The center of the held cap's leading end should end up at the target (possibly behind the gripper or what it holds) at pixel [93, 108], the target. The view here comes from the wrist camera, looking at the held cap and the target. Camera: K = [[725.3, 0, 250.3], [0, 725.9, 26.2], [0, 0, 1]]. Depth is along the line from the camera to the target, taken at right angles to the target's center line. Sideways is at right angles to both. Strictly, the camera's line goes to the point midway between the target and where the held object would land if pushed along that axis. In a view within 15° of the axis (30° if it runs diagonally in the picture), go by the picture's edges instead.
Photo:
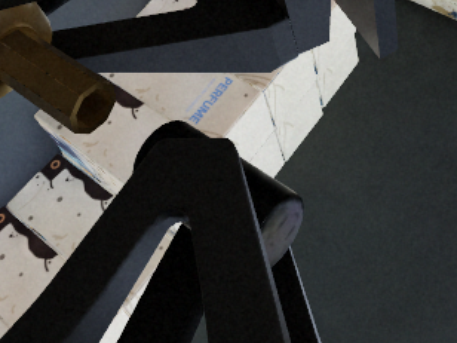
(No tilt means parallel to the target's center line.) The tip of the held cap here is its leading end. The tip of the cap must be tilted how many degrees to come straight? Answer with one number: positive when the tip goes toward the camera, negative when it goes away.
+3°
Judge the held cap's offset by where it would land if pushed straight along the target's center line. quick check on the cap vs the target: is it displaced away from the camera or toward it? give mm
away from the camera, 6.7 mm
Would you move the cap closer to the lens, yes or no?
Yes
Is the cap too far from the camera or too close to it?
Too far from the camera, by 6.7 mm.
